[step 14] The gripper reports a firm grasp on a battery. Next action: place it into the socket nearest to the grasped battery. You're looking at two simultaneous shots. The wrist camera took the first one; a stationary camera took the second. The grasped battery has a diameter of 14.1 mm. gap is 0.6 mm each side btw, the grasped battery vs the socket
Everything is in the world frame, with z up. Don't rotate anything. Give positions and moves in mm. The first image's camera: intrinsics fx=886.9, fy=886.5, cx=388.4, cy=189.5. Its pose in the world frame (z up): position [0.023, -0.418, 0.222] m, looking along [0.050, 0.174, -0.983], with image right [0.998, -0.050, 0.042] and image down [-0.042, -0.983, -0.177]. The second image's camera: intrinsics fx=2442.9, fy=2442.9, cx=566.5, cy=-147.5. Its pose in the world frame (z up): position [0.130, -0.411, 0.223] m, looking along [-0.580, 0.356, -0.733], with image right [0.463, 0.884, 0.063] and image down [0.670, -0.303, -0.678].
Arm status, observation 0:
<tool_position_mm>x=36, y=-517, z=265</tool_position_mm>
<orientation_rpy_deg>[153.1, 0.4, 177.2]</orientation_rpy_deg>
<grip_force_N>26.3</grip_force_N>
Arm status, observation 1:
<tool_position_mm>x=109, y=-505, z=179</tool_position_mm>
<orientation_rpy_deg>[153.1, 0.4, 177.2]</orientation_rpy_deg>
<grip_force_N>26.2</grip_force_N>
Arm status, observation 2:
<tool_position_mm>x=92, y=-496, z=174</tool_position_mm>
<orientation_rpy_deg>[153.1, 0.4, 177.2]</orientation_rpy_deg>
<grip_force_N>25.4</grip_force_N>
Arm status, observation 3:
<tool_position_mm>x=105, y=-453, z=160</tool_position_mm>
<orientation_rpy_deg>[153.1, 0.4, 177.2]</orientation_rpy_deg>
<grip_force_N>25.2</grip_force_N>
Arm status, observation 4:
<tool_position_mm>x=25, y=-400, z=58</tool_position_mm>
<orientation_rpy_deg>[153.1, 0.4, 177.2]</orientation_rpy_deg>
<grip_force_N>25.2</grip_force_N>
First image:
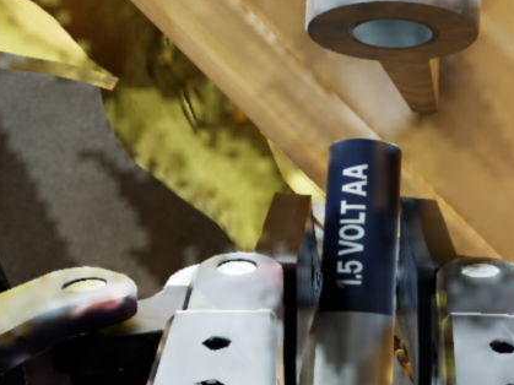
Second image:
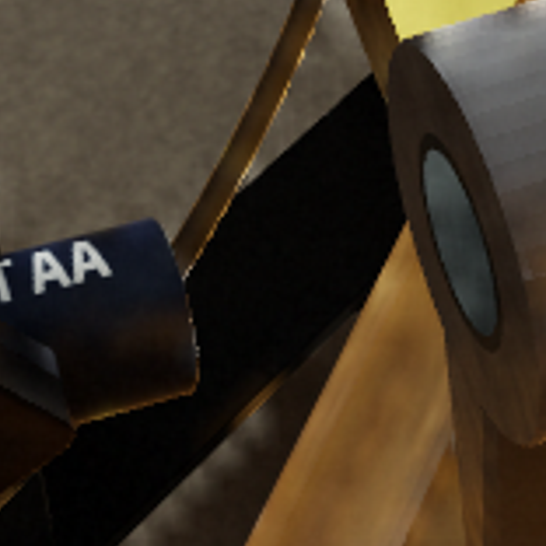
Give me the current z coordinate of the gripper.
58 mm
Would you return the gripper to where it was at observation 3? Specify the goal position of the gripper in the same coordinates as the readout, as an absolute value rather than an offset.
x=105, y=-453, z=160
